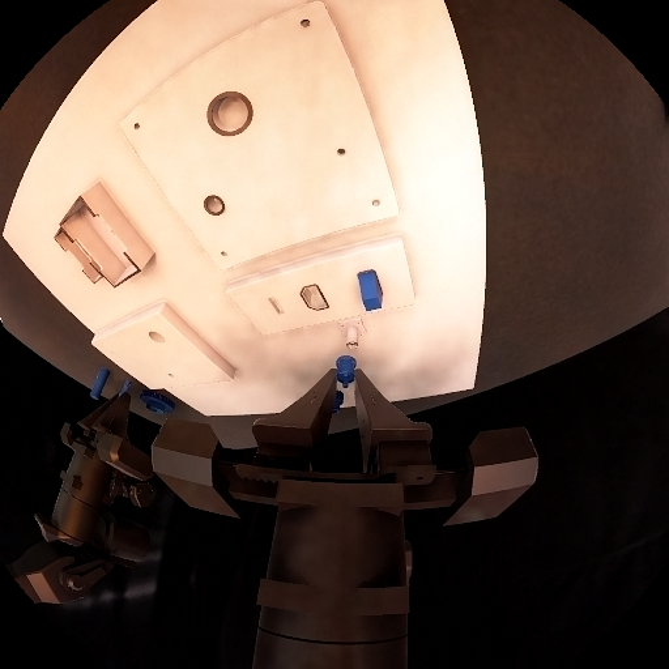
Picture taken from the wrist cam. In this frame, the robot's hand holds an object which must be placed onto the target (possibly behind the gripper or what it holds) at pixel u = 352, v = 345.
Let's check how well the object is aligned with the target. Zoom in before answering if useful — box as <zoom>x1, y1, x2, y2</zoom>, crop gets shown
<zoom>270, 280, 410, 420</zoom>
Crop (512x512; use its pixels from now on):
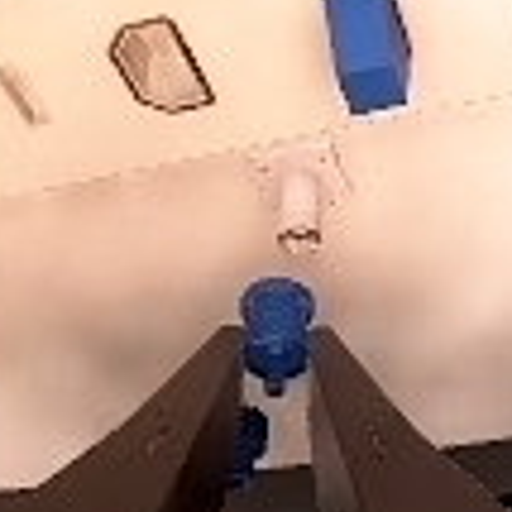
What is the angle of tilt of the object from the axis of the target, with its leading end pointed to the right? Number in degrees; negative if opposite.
0
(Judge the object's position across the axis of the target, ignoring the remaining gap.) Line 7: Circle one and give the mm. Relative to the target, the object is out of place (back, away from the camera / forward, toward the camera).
Back, away from the camera, 3.9 mm
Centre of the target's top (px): [300, 242]
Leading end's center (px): [277, 300]
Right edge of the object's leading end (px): [315, 301]
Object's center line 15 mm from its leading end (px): [275, 362]
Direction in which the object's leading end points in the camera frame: [0.06, -0.69, 0.72]
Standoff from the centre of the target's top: 11.3 mm
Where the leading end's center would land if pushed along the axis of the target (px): [279, 253]
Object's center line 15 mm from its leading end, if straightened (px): [275, 369]
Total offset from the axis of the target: 5.7 mm
